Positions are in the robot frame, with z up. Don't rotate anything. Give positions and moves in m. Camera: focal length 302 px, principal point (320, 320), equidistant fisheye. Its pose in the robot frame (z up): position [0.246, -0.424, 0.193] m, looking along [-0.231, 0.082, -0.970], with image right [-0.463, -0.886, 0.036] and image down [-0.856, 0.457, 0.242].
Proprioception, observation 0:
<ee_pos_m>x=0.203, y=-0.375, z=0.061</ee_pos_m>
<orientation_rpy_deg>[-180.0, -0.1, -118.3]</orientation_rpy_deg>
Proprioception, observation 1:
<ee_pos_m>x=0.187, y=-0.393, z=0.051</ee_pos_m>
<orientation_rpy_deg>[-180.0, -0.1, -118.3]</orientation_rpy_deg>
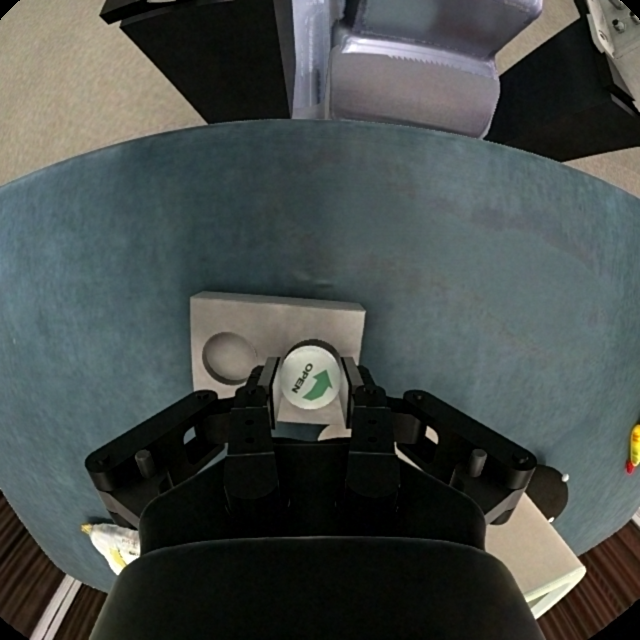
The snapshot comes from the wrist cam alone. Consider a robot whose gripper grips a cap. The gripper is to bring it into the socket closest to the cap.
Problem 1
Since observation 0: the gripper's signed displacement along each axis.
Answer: x=-0.016, y=-0.018, z=-0.010
